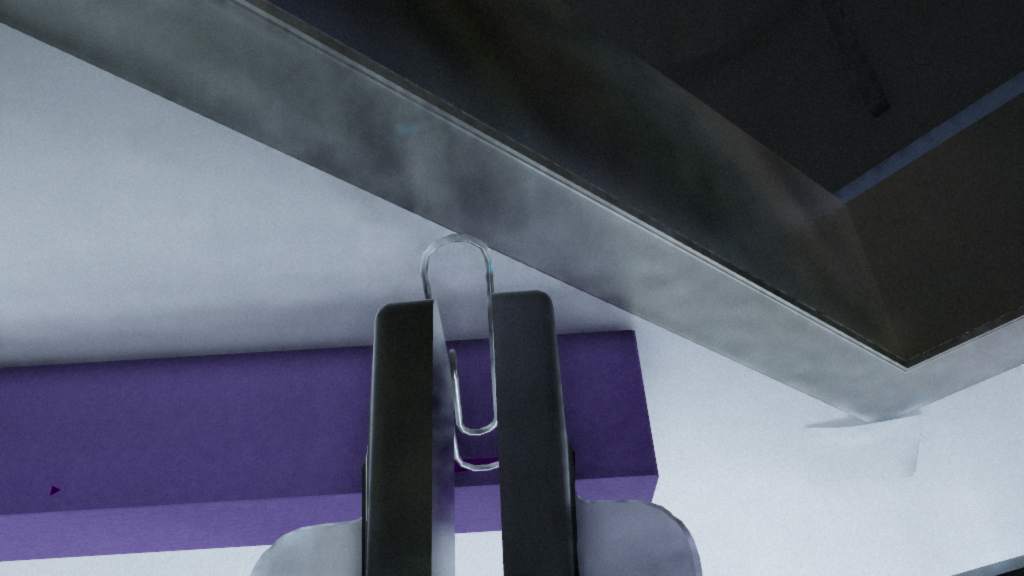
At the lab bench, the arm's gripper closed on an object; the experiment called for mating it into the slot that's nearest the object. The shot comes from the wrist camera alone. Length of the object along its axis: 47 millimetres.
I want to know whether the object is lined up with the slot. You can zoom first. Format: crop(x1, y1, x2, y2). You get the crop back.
crop(400, 270, 640, 510)
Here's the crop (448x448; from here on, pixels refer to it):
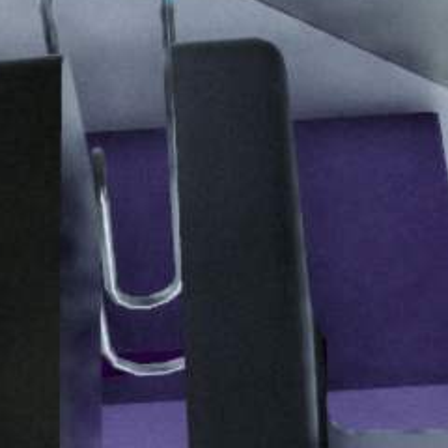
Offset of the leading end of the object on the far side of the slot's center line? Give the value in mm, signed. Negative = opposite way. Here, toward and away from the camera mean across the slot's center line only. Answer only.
-1.6
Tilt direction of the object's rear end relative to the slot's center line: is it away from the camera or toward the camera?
away
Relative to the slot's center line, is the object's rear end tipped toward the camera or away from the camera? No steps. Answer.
away
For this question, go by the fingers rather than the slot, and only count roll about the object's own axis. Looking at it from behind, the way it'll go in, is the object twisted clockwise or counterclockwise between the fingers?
counterclockwise
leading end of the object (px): (164, 372)
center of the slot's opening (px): (137, 363)
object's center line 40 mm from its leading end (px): (125, 15)
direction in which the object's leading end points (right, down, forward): [0.04, 0.73, 0.68]
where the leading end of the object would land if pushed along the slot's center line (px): (164, 377)
